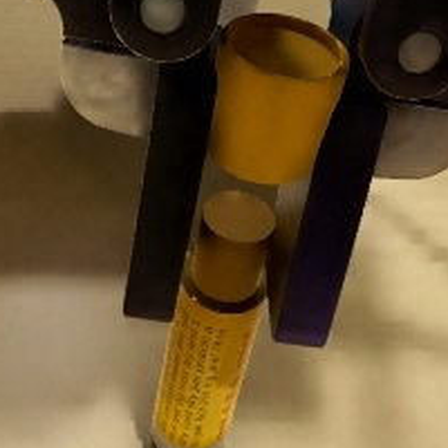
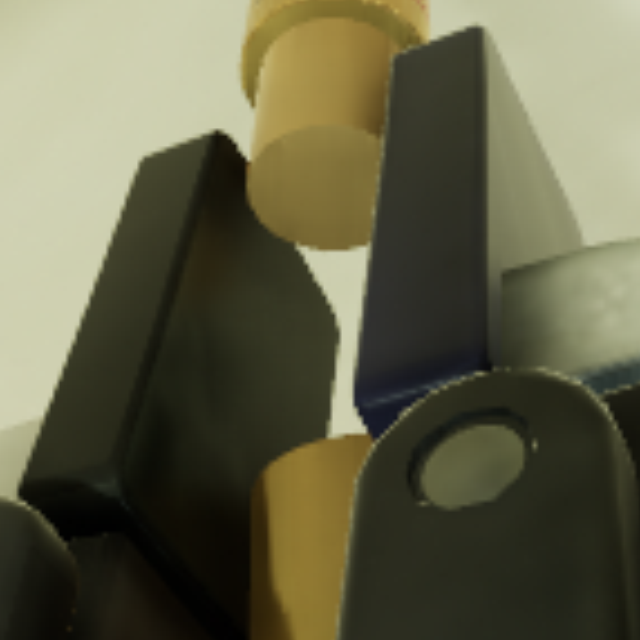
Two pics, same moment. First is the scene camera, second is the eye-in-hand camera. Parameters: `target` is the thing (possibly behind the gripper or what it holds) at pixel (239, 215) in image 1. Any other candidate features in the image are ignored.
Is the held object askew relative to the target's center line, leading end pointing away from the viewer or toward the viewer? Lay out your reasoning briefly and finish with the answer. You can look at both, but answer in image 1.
Leading end at (260, 143)
10 mm back along its center line: (276, 80)
If it were straight, that would be at (276, 77)
The difference has a component of 3.4 px toward the viewer
At about 3.82 px/mm, that's 3.4 / 3.82 = 0.9 mm
Its tail end leans asin(0.9 / 10) = 5° that way, so its leading end points away from the viewer
Answer: Away

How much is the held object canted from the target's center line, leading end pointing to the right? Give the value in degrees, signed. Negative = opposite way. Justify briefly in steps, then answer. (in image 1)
Leading end at (260, 143)
10 mm back along its center line: (276, 80)
If it were straight, that would be at (276, 77)
The difference has a component of 1.3 px to the right
At about 8.28 px/mm, that's 1.3 / 8.28 = 0.2 mm
Its tail end leans asin(0.2 / 10) = 1° that way, so its leading end points to the left
Answer: -1

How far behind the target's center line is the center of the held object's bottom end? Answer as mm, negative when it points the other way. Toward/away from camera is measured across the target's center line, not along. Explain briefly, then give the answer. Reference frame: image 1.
Image 1: leading end at (260, 143), target at (239, 215)
Image 2: leading end at (374, 494), target at (330, 190)
Let g be the gap along the axis, d the offset away from image 1's camera, and s the offset to the right in image 1
s ≈ 0.5 mm
In image 1 it looks 9.3 mm out along the axis: 0.76 g + 0.65 d = 9.3
In image 2 it looks 18.9 mm out along the axis: 0.66 g - 0.71 d - 0.25 s = 18.9
Solving: g = 19.6 mm, d = -8.6 mm
Answer: -8.6
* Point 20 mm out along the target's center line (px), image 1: (264, 108)
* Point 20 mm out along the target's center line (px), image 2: (322, 419)
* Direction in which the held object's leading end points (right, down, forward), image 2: [-0.07, -0.68, 0.73]
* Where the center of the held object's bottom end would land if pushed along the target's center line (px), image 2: (373, 272)
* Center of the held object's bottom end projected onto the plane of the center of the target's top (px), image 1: (233, 254)
